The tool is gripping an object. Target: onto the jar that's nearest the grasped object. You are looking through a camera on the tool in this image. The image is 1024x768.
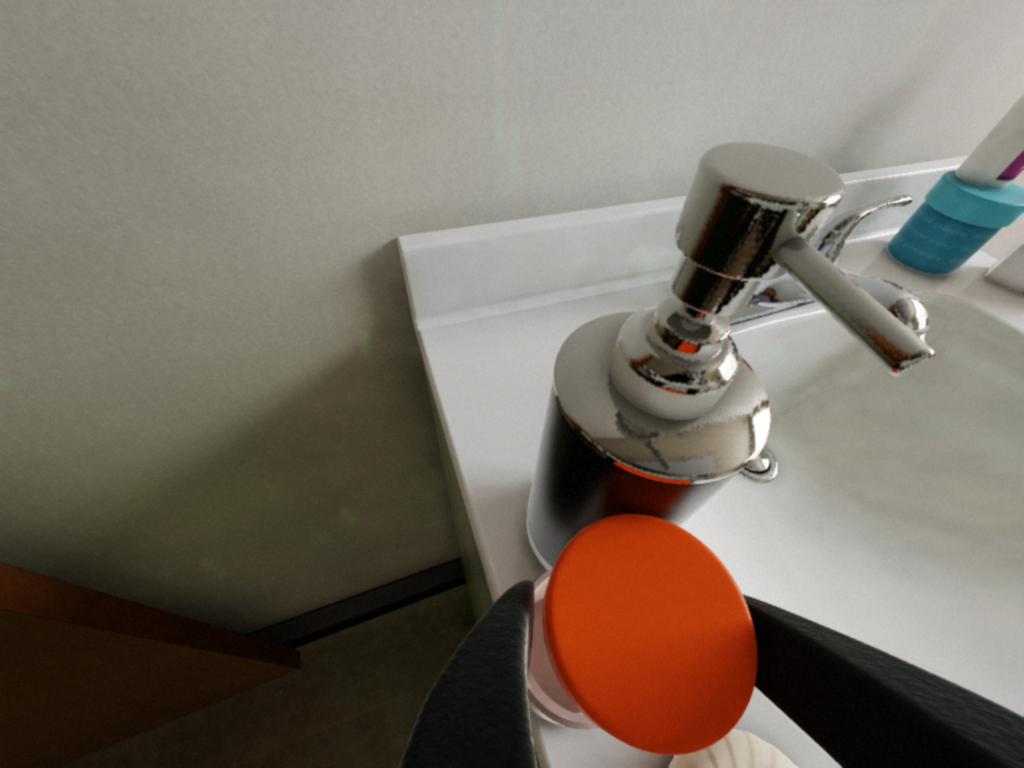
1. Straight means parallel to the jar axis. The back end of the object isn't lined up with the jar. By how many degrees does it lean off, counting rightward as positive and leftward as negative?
-3°
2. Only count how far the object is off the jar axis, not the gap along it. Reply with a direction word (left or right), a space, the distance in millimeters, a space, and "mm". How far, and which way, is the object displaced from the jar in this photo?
right 8.1 mm
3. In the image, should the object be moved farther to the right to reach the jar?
No
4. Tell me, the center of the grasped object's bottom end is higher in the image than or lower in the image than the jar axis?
lower
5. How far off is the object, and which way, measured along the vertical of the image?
1.2 mm toward the bottom
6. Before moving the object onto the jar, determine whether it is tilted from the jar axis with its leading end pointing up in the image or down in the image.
up
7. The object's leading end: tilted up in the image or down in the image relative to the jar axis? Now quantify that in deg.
3° up
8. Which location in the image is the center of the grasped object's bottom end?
[633, 622]
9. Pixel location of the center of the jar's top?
[584, 634]
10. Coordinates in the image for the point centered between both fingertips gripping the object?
[621, 606]
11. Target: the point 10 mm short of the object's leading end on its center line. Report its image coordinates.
[642, 618]
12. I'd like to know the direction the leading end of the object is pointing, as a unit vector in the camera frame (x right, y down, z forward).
[0.00, 0.59, 0.81]
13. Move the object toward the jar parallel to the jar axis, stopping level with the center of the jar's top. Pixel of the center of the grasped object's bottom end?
[606, 638]
